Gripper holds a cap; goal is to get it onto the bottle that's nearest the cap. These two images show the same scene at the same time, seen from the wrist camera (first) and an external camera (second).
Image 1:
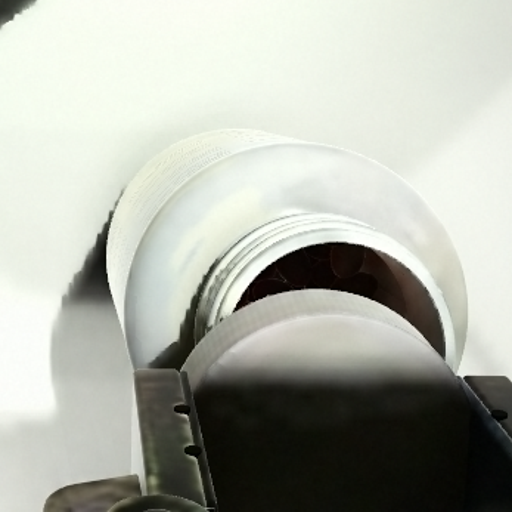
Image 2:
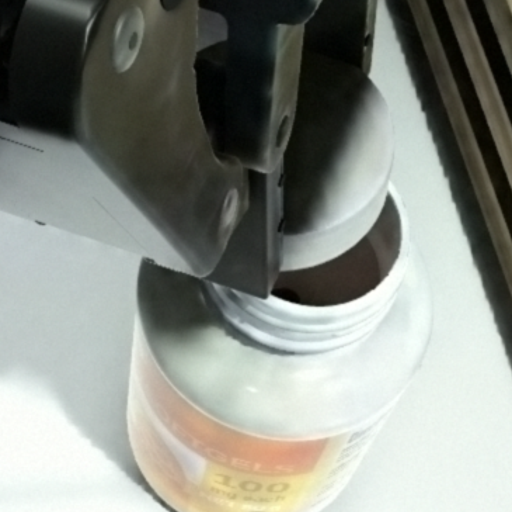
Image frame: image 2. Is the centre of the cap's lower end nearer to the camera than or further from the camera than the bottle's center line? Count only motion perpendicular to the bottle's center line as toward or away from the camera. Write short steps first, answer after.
Image 2: leading end at x=269, y=169, bottle at x=312, y=223
Image 1: leading end at x=310, y=428, bottle at x=334, y=351
Let g be the gap along the axis, d the offset away from image 2's camera, and s the offset to the right in image 2
s ≈ -9.3 mm
In image 2 it looks 6.3 mm out along the axis: 0.52 g + 0.85 d + 0.03 s = 6.3
In image 1 it looks 4.7 mm out along the axis: 0.32 g - 0.61 d - 0.72 s = 4.7
Solving: g = 3.9 mm, d = 5.3 mm
Answer: further
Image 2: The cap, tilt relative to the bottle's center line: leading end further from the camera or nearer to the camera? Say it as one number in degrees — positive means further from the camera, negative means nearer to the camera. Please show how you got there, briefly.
If it were straight, the cap would be seen about 33° from end-on
It's seen about 35° from end-on
Its back end leans 35 - 33 = 2° further from the camera, so its leading end points nearer to the camera
Answer: -2
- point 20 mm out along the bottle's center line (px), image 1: x=373, y=388
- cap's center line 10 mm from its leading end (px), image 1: x=326, y=458
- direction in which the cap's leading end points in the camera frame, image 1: [0.01, -0.16, 0.99]
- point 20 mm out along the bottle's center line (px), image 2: x=333, y=159
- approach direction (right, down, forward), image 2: [-0.20, 0.39, 0.90]
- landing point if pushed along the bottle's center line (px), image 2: x=266, y=181
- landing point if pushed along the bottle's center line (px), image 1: x=303, y=420
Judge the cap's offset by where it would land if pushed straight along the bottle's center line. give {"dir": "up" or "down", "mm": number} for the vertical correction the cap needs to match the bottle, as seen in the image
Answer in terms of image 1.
{"dir": "up", "mm": 9.9}
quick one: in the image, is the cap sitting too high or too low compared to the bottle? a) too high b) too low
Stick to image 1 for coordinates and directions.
b
